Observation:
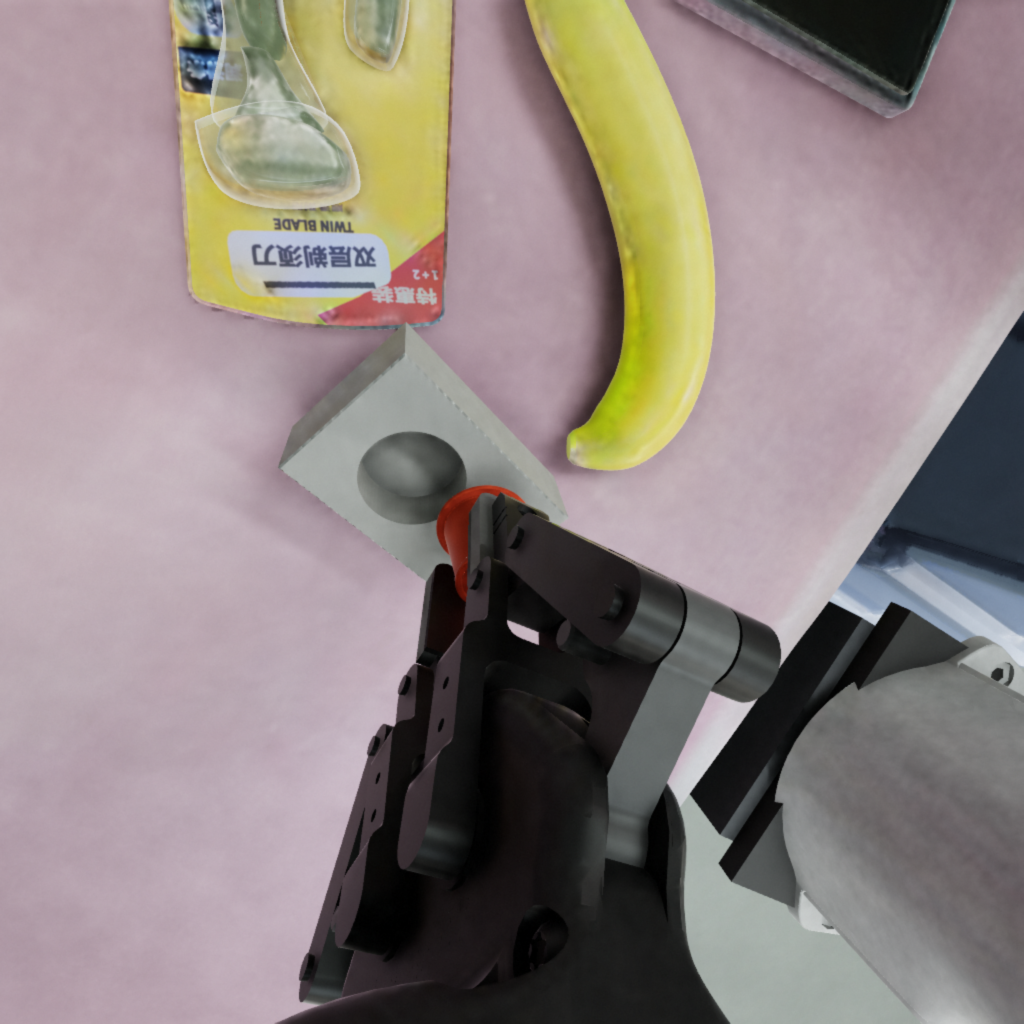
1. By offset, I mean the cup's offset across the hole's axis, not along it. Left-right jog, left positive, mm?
21.7 mm
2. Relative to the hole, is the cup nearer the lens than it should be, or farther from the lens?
Farther
